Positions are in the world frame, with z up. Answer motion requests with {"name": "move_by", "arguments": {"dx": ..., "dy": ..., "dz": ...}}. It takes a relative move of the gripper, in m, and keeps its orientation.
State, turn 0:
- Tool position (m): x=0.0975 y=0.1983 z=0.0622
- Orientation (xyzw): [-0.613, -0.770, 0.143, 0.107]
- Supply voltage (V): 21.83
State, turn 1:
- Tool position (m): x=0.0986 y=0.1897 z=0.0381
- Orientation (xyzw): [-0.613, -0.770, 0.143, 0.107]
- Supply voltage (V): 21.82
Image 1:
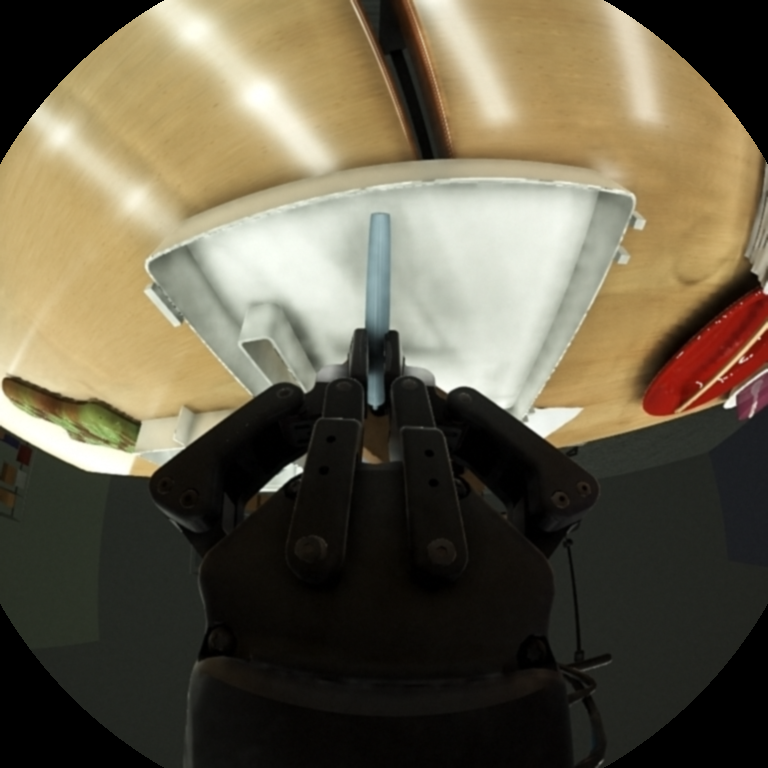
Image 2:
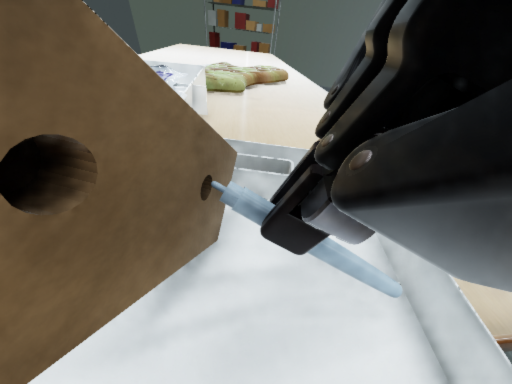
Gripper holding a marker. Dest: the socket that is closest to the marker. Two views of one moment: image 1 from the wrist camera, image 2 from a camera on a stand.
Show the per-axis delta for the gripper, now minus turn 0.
x=0.0011 y=-0.0086 z=-0.0241
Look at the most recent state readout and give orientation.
[-0.613, -0.770, 0.143, 0.107]
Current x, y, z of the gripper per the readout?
x=0.0986 y=0.1897 z=0.0381
